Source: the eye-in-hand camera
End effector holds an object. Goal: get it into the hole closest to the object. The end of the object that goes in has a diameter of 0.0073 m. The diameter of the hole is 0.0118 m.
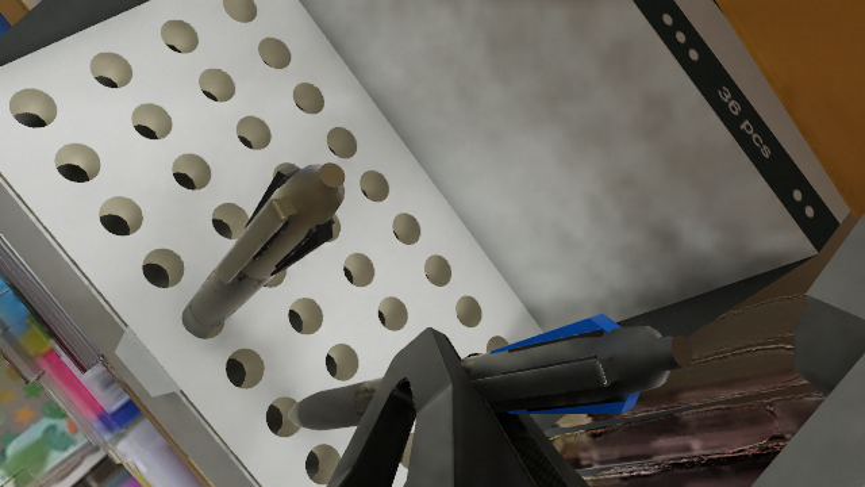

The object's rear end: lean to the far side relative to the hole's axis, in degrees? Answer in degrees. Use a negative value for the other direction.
1
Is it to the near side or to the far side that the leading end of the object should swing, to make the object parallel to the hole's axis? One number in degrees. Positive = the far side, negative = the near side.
1
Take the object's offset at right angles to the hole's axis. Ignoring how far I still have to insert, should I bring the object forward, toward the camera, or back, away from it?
I should bring it forward.
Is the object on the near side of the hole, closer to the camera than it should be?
No
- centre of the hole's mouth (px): [285, 417]
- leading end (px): [291, 415]
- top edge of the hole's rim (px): [282, 396]
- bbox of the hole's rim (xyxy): [265, 396, 303, 437]
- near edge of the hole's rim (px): [266, 420]
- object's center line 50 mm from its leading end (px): [373, 402]
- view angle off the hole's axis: 22°
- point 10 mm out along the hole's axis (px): [298, 414]
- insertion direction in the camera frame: [-0.53, 0.26, 0.80]
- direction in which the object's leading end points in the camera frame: [-0.56, 0.25, 0.79]
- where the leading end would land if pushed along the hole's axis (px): [291, 415]
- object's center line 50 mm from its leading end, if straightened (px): [369, 400]
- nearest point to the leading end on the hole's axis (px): [285, 416]
